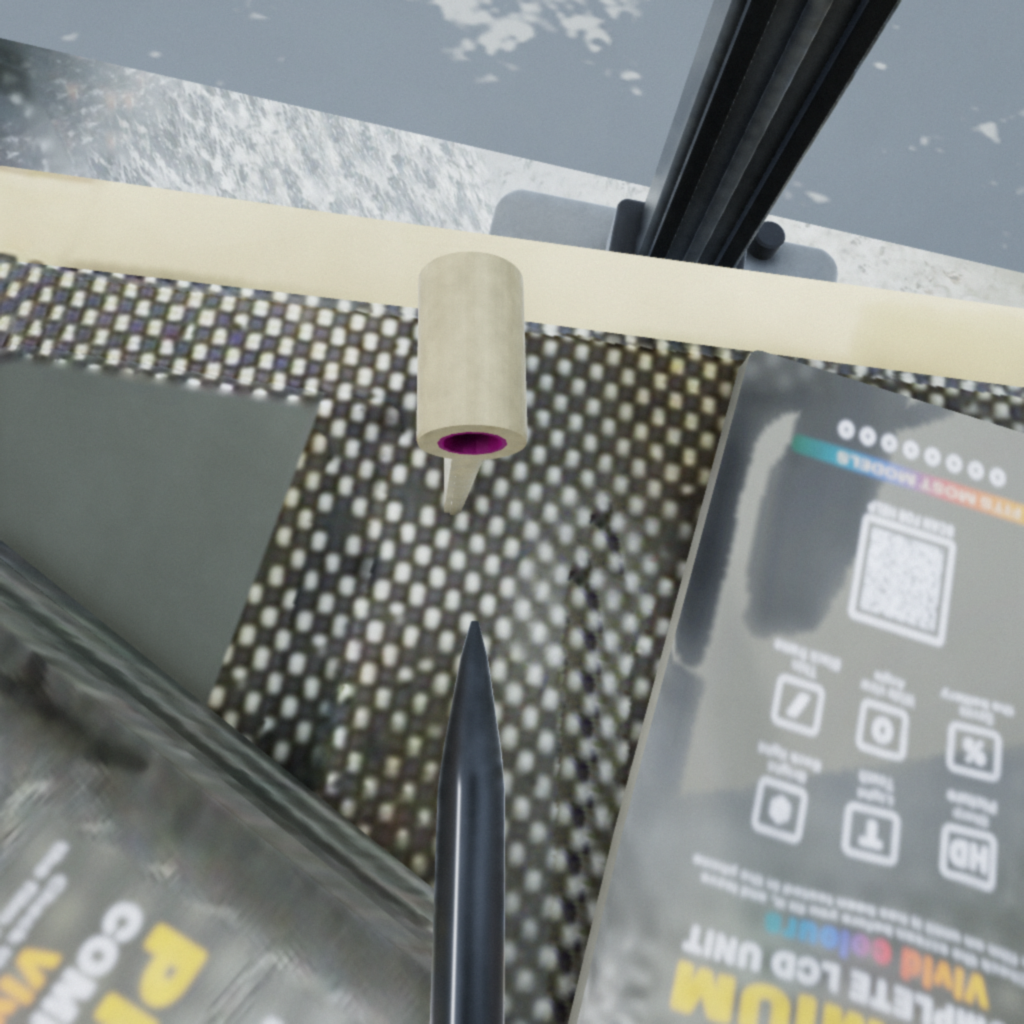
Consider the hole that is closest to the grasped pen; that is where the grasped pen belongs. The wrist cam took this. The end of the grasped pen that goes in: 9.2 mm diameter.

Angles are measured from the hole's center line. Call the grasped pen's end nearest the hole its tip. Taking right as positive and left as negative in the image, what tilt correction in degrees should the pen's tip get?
-2°
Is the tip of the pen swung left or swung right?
It's swung right.
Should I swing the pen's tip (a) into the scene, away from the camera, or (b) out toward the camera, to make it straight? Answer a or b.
b
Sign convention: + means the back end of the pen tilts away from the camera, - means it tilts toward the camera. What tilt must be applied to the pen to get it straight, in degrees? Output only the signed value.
+6
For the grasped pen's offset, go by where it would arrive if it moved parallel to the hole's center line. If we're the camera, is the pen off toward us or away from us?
toward us
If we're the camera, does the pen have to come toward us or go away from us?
away from us
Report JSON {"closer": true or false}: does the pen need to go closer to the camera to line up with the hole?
{"closer": false}
